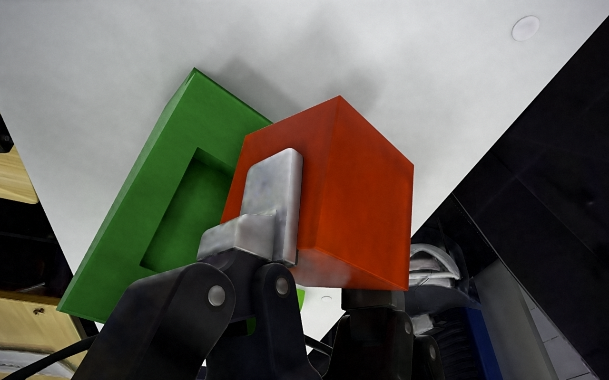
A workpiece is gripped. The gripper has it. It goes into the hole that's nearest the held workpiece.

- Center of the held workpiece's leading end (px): [275, 213]
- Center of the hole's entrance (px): [228, 228]
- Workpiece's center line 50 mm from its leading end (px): [374, 195]
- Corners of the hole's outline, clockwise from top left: [197, 146], [291, 202], [258, 311], [138, 265]
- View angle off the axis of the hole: 28°
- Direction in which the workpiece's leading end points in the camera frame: [-0.72, 0.17, 0.67]
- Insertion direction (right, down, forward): [-0.62, 0.24, 0.75]
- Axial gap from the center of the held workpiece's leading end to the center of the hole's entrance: 12 mm
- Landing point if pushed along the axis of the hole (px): [260, 218]

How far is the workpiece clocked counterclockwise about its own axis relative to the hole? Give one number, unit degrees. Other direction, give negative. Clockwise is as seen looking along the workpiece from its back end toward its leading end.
6

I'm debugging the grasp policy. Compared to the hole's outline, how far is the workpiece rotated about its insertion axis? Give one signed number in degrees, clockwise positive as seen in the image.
-6°

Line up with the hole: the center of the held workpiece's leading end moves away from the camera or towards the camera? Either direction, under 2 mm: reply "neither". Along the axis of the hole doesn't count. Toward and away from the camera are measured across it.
Towards

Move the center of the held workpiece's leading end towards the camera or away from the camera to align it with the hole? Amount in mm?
Towards, 17 mm

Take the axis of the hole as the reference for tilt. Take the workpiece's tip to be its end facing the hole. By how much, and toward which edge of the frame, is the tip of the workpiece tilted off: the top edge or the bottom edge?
6° toward the top edge

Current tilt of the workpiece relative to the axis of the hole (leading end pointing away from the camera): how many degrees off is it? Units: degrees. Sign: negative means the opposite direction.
-6

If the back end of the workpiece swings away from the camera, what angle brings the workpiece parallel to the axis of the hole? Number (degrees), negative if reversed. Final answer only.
-6

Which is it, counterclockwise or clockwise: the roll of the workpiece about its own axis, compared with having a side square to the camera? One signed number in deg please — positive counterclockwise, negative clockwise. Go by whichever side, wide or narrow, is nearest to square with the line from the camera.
-29
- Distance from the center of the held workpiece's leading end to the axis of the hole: 17 mm
